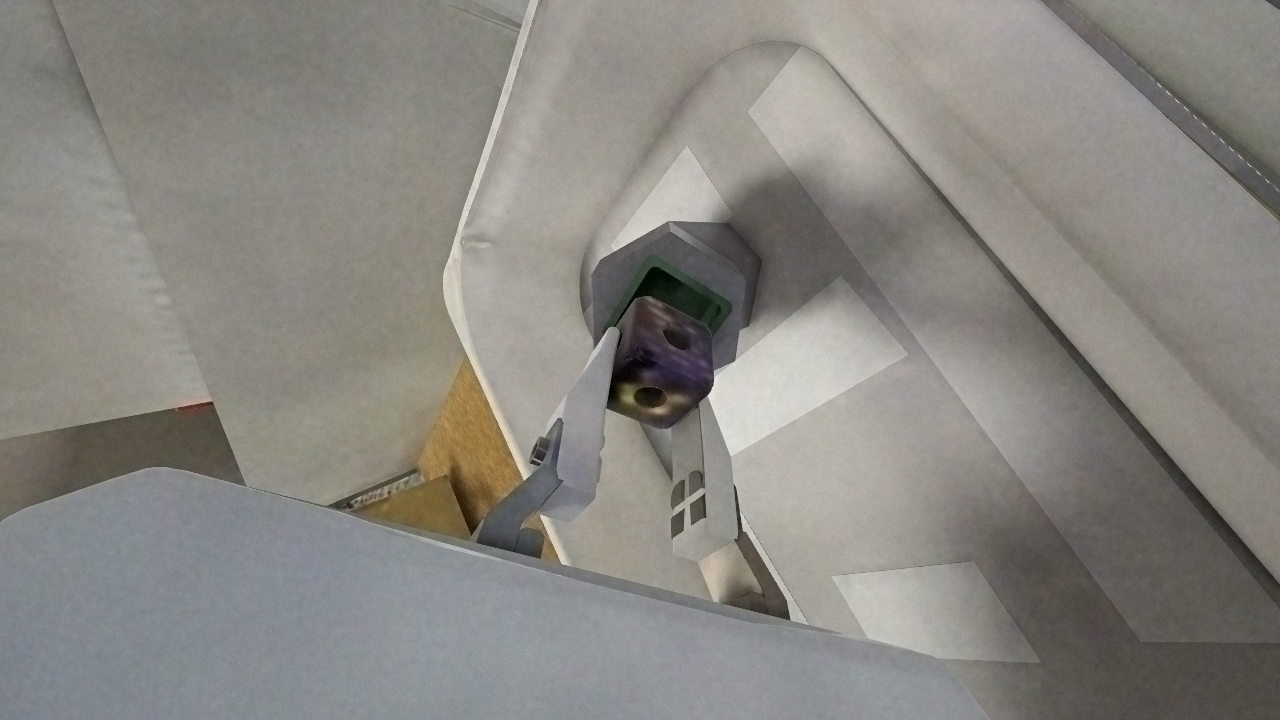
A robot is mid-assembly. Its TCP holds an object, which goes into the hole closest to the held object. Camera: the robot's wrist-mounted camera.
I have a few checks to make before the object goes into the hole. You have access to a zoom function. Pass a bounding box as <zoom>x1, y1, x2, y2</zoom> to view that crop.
<zoom>560, 220, 770, 430</zoom>
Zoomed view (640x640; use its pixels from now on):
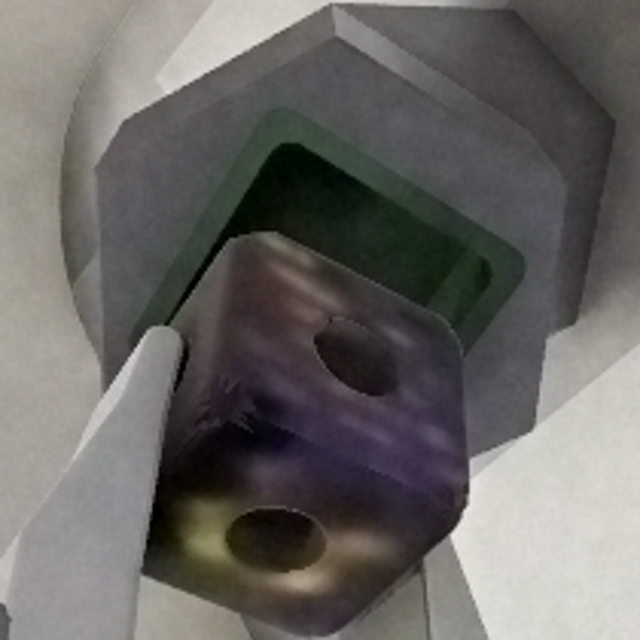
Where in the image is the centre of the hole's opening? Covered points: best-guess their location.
(323, 307)
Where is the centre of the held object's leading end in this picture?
(293, 348)
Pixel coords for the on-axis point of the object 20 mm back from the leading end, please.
(284, 454)
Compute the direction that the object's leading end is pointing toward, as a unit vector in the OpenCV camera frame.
[0.09, -0.71, 0.70]
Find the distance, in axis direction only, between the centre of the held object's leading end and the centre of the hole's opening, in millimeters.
16.9
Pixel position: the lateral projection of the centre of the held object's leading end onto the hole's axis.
(325, 350)
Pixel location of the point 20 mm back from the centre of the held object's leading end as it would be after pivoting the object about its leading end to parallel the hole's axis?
(292, 411)
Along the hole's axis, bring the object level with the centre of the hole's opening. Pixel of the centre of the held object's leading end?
(294, 305)
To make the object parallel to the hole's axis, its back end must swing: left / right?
Right
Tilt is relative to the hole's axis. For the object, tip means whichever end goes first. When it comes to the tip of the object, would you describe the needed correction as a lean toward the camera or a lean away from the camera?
Away
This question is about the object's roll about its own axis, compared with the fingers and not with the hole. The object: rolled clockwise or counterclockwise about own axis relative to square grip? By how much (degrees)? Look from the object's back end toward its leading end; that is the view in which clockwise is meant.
1 deg counterclockwise
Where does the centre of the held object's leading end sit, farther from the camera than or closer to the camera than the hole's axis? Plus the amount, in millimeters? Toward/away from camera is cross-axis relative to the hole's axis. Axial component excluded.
0.4 mm closer
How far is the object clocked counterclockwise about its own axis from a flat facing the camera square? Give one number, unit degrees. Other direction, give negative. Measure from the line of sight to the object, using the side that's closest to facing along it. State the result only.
-27
